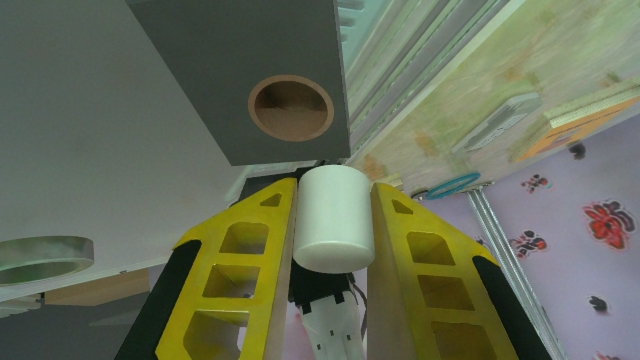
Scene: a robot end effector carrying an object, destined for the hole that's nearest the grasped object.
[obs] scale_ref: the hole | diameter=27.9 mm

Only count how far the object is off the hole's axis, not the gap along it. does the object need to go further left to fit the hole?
yes
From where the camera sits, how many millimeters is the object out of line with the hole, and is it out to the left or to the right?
17.3 mm, to the right
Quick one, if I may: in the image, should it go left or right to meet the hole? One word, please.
left
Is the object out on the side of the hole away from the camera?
Yes
